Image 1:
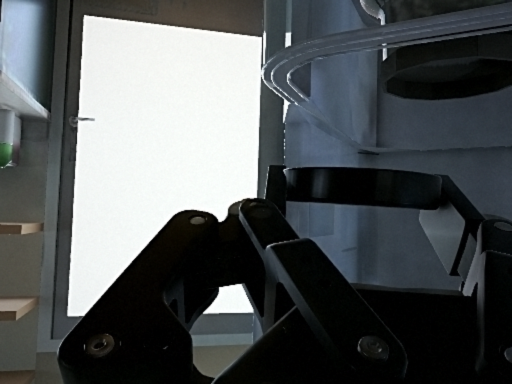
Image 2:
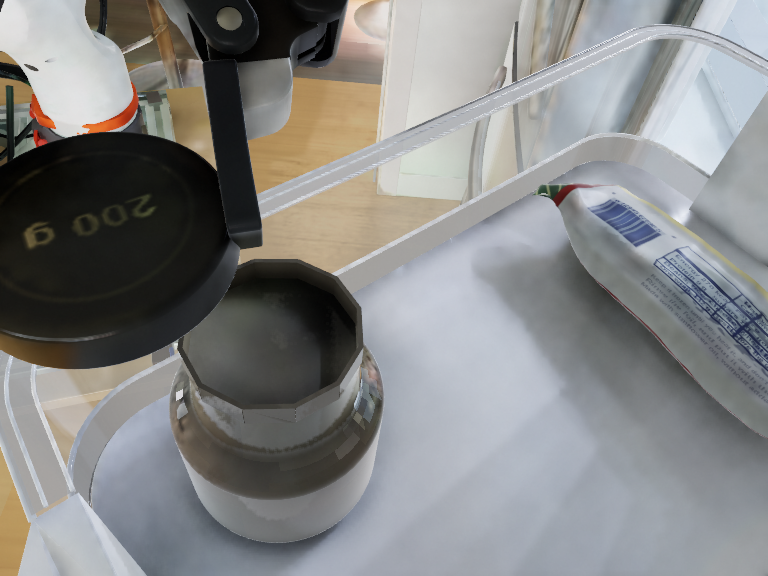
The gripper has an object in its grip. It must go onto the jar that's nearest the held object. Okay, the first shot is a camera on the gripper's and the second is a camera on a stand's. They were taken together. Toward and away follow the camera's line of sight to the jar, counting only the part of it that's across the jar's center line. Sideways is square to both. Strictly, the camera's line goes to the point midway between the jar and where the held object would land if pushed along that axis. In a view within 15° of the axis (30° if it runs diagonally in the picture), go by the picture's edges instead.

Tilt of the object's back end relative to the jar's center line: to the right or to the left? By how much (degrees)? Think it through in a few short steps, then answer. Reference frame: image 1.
Leading end at (358, 174)
10 mm back along its center line: (356, 200)
If it were straight, that would be at (357, 200)
The difference has a component of 0.8 px to the left
At about 2.66 px/mm, that's 0.8 / 2.66 = 0.3 mm
Its back end leans asin(0.3 / 10) = 2° that way, so its leading end points to the right
Answer: 2° left
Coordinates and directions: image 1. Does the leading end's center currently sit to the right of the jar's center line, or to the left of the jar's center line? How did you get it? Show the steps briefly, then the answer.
Leading end at (358, 174), jar at (450, 82)
Gap along the axis ≈ 37.1 mm
Pushed straight on, it lands at (360, 79)
Its miss has a component of 89.8 px to the left
Scale that way ≈ 2.74 px/mm
Offset = 89.8 / 2.74 = 32.8 mm
Answer: left
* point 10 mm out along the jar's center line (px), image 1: (449, 108)
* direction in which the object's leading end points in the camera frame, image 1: [0.06, -1.00, 0.02]
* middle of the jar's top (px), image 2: (272, 327)
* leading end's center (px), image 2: (108, 255)
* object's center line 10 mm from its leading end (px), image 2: (94, 226)
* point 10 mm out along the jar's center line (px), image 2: (270, 306)
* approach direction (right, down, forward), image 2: [-0.08, 0.61, 0.79]
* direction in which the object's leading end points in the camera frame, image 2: [-0.06, 0.58, 0.81]
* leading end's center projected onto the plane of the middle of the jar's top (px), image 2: (144, 343)
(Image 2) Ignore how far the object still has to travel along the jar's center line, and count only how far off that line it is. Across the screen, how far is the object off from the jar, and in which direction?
34.2 mm to the left
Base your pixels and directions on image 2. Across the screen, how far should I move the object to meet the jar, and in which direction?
34.2 mm to the right
